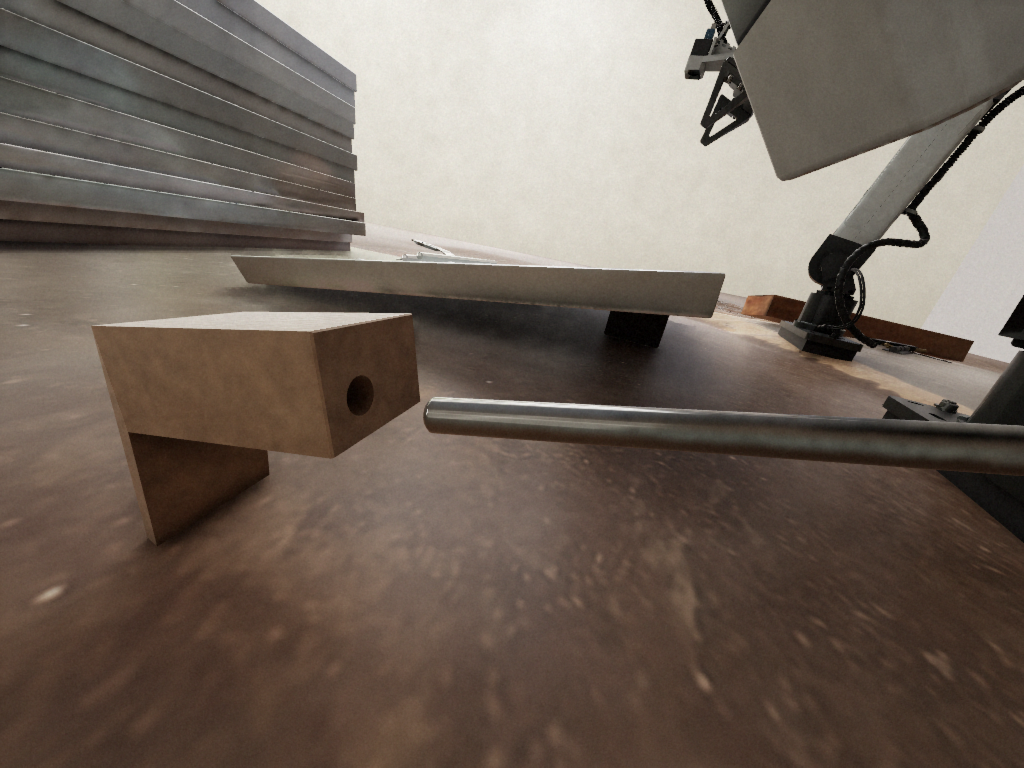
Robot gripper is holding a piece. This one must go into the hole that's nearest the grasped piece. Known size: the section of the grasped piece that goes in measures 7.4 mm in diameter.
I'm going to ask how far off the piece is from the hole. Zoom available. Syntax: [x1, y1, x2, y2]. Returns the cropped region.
[290, 280, 550, 540]
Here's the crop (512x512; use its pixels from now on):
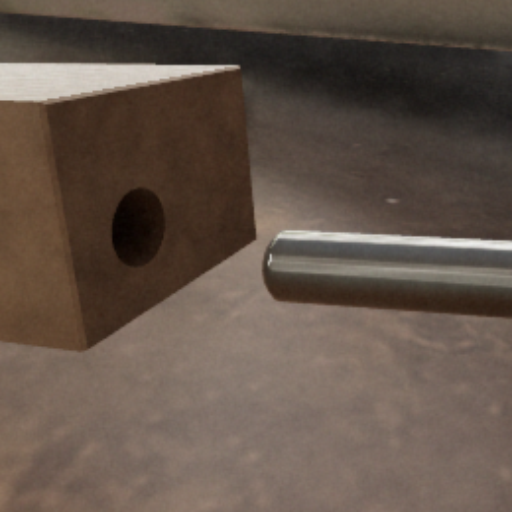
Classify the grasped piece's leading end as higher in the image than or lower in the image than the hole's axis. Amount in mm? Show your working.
Leading end at [273, 265], hole at [139, 227]
Gap along the axis ≈ 16.4 mm
Pushed straight in, it lands at [137, 253]
Its miss has a component of 25.6 px toward the bottom of the picture
Scale that way ≈ 9.19 px/mm
Offset = 25.6 / 9.19 = 2.8 mm
Answer: Lower, 2.8 mm
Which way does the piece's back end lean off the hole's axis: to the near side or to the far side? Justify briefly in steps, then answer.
If it were straight, the piece would be seen about 63° from end-on
It's seen about 65° from end-on
Its back end leans 65 - 63 = 2° to the far side, so its leading end points to the near side
Answer: Far side
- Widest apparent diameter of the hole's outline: 81 px
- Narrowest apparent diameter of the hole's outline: 53 px
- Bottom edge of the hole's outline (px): [134, 268]
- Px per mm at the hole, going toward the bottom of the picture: 9.2
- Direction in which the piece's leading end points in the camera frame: [-0.98, -0.04, 0.21]
